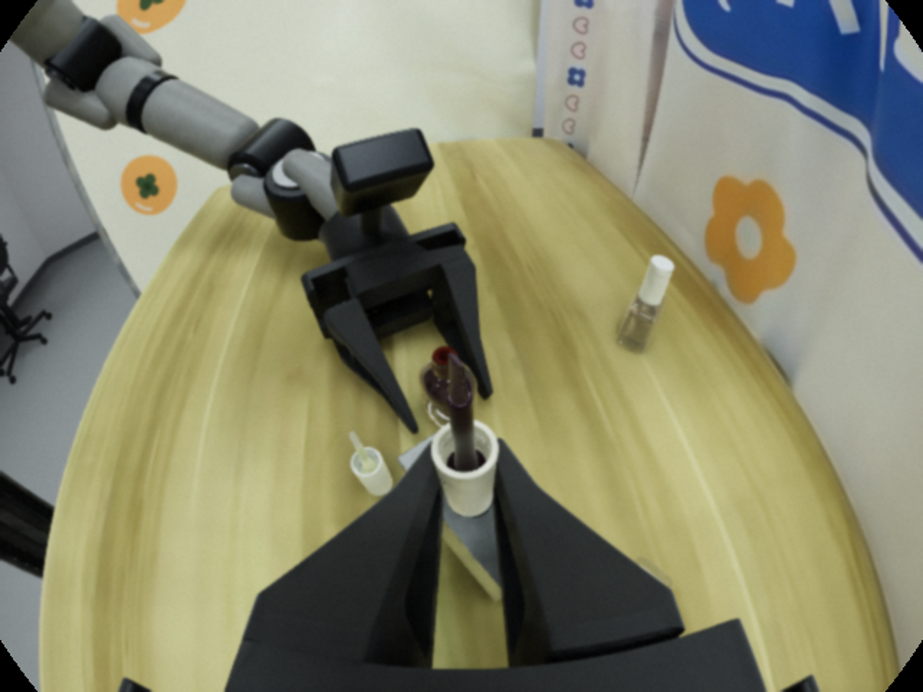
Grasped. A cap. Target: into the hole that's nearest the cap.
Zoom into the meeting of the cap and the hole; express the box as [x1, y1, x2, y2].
[390, 390, 570, 570]
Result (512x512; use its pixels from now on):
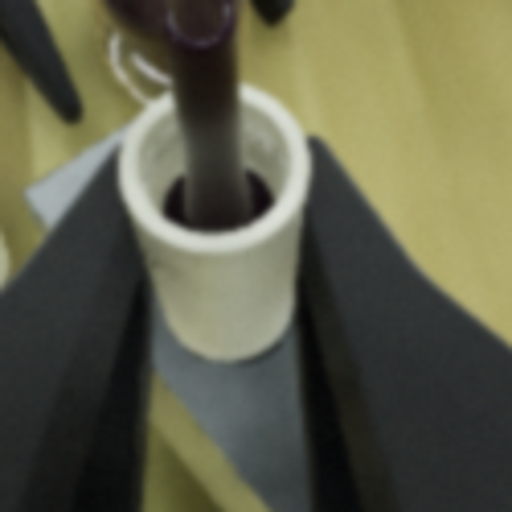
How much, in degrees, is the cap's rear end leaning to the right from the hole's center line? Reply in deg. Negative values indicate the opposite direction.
-1
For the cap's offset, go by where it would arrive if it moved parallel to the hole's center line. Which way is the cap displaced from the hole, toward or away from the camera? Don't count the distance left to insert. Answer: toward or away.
toward
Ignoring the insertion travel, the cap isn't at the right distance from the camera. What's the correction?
Move it farther from the camera.
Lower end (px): (228, 299)
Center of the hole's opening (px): (232, 301)
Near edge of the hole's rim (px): (234, 366)
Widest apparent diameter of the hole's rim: 137 px
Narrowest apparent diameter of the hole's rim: 126 px
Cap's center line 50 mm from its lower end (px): (208, 115)
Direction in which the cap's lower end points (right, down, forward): [0.05, 0.64, 0.76]
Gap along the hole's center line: 0.0060 m
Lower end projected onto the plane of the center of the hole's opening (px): (228, 315)
